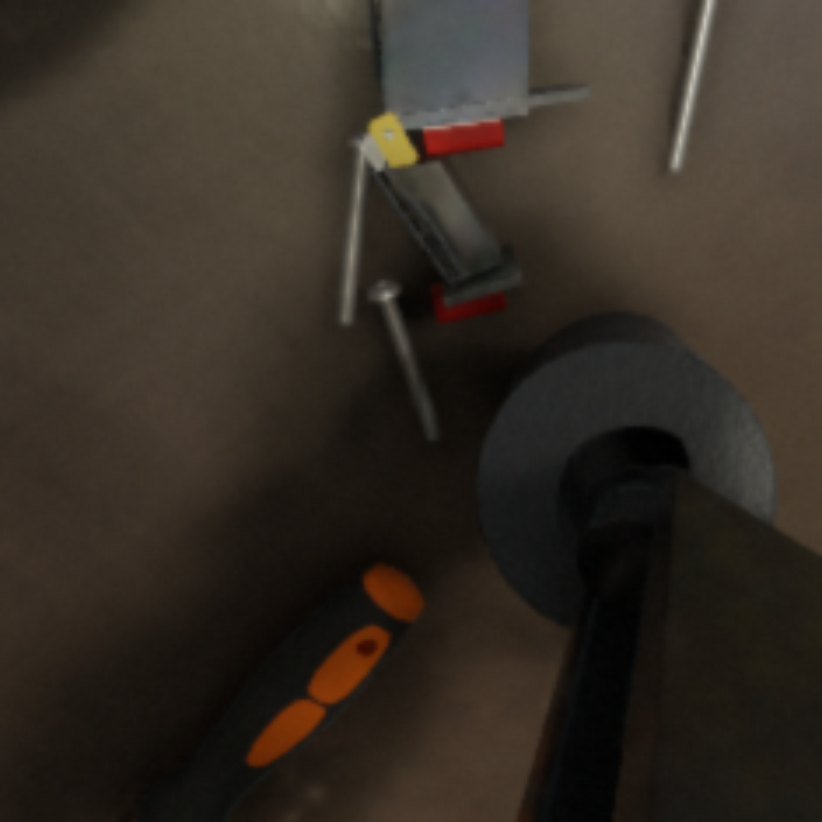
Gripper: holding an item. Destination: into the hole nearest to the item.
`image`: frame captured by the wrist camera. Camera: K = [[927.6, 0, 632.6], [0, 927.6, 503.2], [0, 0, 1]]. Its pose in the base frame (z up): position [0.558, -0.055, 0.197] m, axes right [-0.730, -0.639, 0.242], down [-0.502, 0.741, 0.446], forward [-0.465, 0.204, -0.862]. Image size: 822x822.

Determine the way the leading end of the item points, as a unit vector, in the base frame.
[-0.33, -0.22, -0.92]
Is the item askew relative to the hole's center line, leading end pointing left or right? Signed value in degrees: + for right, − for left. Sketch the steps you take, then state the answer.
Leading end at [642, 525]
20 mm back along its center line: [620, 586]
If it were straight, that would be at [631, 548]
The difference has a component of 11.8 px left
At about 7.17 px/mm, that's 11.8 / 7.17 = 1.6 mm
Its tail end leans asin(1.6 / 20) = 5° that way, so its leading end points right
So: 5
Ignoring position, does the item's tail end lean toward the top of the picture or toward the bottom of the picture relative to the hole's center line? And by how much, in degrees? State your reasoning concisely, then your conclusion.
Leading end at [642, 525]
20 mm back along its center line: [620, 586]
If it were straight, that would be at [631, 548]
The difference has a component of 39.6 px toward the bottom of the picture
At about 7.08 px/mm, that's 39.6 / 7.08 = 5.6 mm
Its tail end leans asin(5.6 / 20) = 16° that way, so its leading end points toward the top of the picture
So: 16 deg down
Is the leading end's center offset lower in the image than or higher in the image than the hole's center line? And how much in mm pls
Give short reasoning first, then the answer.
Leading end at [642, 525], hole at [623, 494]
Gap along the axis ≈ 8.0 mm
Pushed straight in, it lands at [645, 518]
Its miss has a component of 24.3 px toward the bottom of the picture
Scale that way ≈ 5.91 px/mm
Offset = 24.3 / 5.91 = 4.1 mm
So: 4.1 mm lower
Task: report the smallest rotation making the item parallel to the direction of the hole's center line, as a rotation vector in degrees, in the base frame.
[14, 7, -7]
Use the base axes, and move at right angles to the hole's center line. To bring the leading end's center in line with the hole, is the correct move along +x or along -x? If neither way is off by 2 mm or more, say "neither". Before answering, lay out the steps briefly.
Move right ≈ -3.7 mm, along [-0.70, -0.65, 0.31]
Move toward the bottom of the picture ≈ -4.1 mm, along [-0.56, 0.76, 0.33]
x: -3.7 × -0.7 + -4.1 × -0.56 = 4.9 mm
So: +x
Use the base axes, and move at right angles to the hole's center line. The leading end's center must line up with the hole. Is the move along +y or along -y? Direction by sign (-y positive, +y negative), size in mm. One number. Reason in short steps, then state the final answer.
Move right ≈ -3.7 mm, along [-0.70, -0.65, 0.31]
Move toward the bottom of the picture ≈ -4.1 mm, along [-0.56, 0.76, 0.33]
y: -3.7 × -0.65 + -4.1 × 0.76 = -0.7 mm
So: 0.7
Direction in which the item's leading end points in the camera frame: [0.16, -0.40, 0.90]
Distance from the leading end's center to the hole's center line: 5.5 mm
